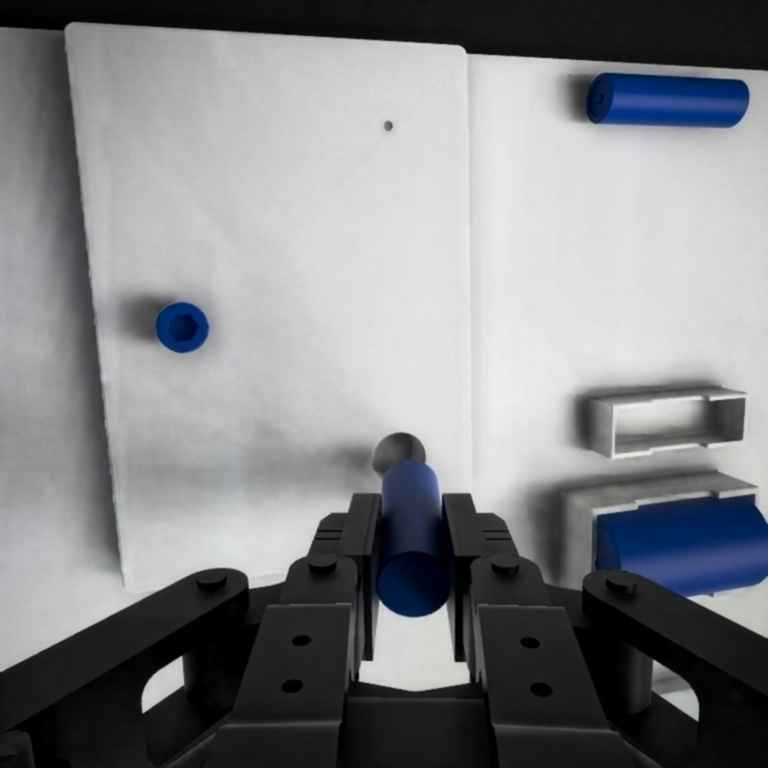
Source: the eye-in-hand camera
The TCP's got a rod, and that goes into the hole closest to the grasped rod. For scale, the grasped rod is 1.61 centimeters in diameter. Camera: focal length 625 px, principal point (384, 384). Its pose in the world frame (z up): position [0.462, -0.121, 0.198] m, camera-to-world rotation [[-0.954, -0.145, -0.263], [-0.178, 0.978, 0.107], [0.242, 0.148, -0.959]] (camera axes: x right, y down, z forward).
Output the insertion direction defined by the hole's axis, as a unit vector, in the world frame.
[0.00, 0.00, -1.00]

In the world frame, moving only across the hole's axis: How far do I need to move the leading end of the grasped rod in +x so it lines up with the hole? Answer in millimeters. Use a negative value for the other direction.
0.8

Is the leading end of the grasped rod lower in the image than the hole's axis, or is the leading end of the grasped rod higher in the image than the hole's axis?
Lower

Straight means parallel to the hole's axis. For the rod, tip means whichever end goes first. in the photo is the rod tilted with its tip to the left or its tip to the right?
right

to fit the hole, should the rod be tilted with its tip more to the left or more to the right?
left

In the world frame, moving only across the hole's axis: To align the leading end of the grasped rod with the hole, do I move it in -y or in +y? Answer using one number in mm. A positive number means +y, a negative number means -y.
-4.2

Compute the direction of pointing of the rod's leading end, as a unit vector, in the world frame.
[-0.24, -0.17, -0.96]

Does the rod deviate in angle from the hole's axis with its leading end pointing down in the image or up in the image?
Up

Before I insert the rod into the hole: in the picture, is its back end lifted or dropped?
Dropped

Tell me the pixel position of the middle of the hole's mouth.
(399, 459)

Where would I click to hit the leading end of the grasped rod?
(410, 485)

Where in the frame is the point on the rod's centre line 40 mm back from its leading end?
(412, 562)

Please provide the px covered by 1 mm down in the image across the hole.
3.2

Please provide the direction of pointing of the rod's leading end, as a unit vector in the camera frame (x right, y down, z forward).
[0.03, -0.28, 0.96]

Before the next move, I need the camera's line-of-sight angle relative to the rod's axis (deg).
25 deg

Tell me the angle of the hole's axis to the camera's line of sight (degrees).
22 deg

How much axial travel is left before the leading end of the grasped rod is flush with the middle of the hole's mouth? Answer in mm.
12.1 mm

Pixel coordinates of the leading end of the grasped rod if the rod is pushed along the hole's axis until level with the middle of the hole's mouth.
(399, 473)
